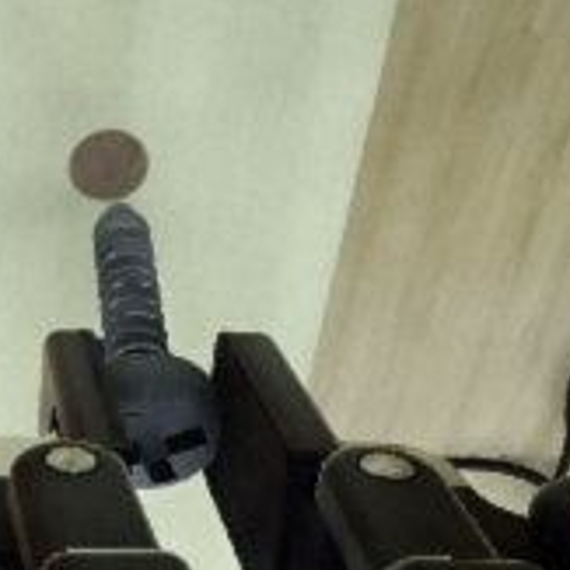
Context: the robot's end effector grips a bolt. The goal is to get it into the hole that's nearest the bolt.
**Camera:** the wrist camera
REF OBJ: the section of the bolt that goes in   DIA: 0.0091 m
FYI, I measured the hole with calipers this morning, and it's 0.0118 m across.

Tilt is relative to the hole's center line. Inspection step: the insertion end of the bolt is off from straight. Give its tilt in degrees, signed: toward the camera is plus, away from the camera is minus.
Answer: 8°

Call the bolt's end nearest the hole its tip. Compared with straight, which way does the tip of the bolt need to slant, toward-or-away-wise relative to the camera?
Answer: Away from the camera

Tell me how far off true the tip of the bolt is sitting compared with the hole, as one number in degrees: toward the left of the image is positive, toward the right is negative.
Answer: -2°

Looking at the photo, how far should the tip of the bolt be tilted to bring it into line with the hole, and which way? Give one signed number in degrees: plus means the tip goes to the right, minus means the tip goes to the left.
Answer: -2°

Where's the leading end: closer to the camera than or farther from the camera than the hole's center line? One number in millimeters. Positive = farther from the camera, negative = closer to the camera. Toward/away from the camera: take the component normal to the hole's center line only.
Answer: 4.5
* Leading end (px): [119, 216]
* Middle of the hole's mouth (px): [108, 166]
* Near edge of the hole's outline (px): [102, 132]
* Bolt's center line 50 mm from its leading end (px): [149, 448]
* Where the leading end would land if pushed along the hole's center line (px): [113, 189]
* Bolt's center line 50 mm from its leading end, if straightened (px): [156, 405]
